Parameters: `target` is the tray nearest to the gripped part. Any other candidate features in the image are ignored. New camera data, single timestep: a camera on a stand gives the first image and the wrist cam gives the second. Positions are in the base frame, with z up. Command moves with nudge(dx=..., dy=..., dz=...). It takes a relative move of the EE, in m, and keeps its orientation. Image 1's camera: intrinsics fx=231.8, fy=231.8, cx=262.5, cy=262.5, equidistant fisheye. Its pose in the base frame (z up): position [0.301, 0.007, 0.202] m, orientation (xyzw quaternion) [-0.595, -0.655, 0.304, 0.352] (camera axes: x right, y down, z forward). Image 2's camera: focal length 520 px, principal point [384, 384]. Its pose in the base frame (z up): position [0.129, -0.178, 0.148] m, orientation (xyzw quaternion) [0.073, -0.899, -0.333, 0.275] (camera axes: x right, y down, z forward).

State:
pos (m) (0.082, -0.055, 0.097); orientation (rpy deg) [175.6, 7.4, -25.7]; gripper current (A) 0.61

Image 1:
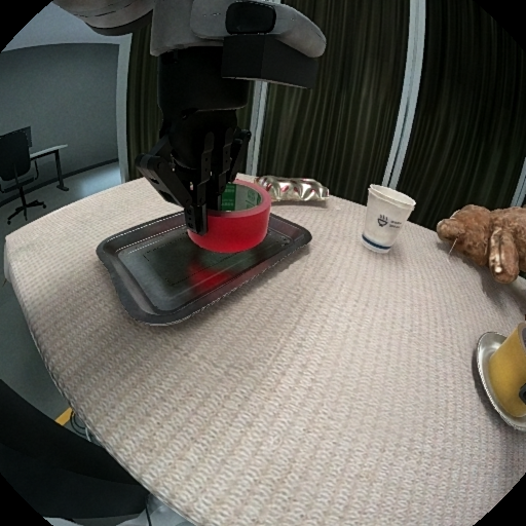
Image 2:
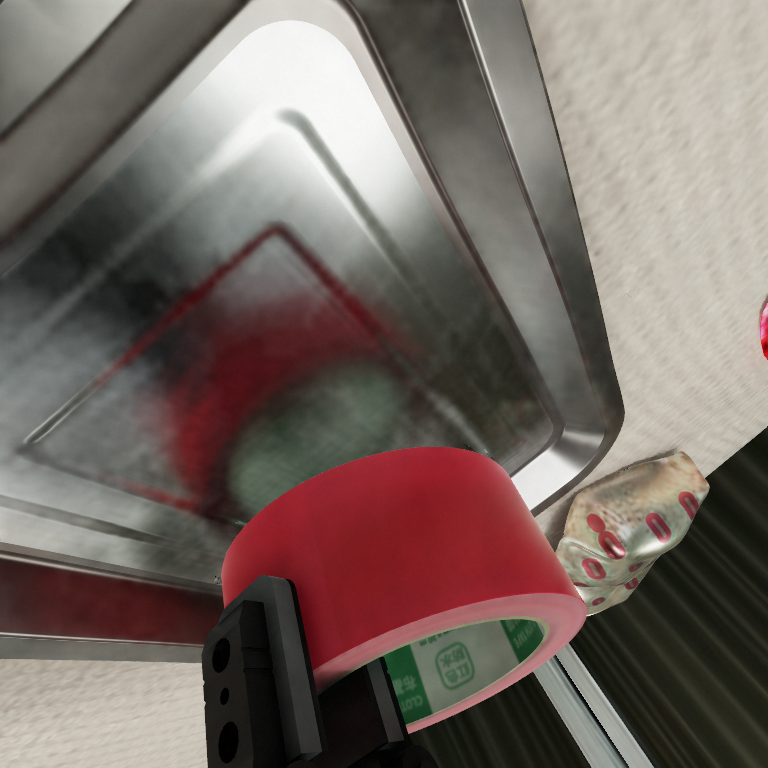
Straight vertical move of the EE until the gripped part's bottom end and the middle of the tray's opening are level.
nudge(dx=0.000, dy=0.000, dz=-0.011)

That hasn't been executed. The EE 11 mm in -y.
nudge(dx=0.000, dy=-0.011, dz=0.000)

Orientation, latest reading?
[175.6, 7.4, -25.7]
